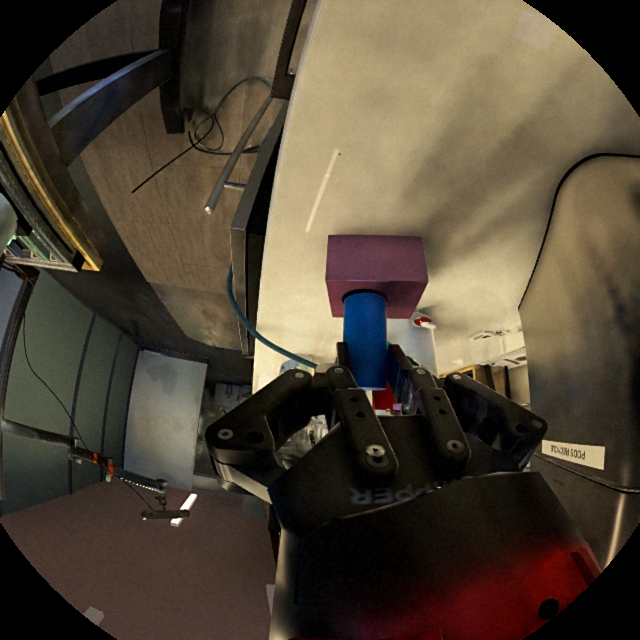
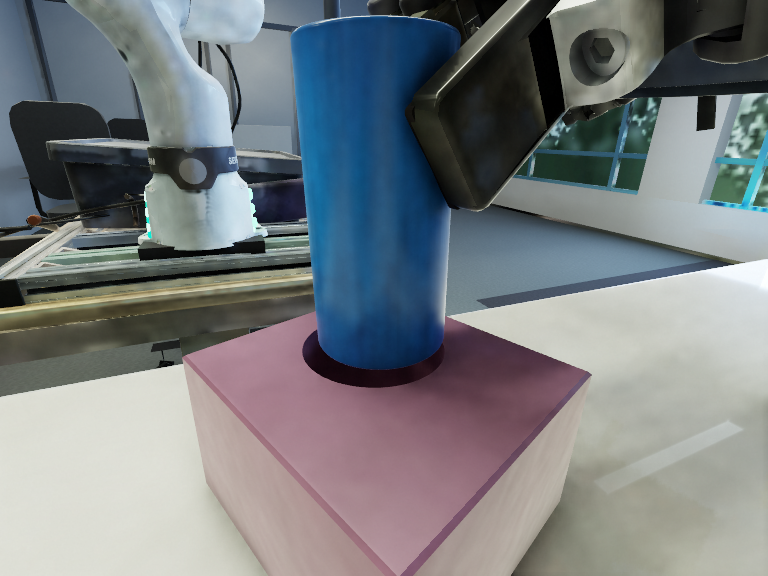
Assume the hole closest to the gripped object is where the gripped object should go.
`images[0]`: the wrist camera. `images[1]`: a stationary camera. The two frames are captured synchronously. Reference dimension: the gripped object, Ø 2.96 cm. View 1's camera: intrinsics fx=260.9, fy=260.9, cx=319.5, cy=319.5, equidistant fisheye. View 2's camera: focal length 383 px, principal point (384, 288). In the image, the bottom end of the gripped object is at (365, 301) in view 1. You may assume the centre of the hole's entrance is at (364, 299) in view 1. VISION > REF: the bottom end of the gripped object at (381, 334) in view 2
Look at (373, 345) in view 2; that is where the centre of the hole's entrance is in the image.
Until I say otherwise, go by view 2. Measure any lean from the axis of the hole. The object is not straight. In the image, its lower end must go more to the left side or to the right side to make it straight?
left
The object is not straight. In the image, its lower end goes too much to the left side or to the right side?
right
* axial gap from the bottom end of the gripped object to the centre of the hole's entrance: 2 mm
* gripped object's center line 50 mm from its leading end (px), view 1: (364, 372)
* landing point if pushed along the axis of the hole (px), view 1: (365, 298)
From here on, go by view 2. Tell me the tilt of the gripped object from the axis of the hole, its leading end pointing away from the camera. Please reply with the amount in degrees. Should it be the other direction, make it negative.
2.3
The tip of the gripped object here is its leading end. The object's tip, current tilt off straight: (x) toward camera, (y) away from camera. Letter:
y
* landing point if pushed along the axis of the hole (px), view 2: (380, 342)
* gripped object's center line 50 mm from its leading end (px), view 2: (376, 102)
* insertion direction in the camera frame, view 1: [0.07, -0.93, 0.37]
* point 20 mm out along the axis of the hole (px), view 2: (374, 265)
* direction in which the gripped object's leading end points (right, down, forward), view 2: [0.01, 0.92, 0.40]
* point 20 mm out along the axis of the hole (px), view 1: (364, 326)
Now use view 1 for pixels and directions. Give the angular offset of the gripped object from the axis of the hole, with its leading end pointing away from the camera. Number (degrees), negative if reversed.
-3.0
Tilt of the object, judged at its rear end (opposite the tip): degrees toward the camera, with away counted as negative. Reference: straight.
-3.0°
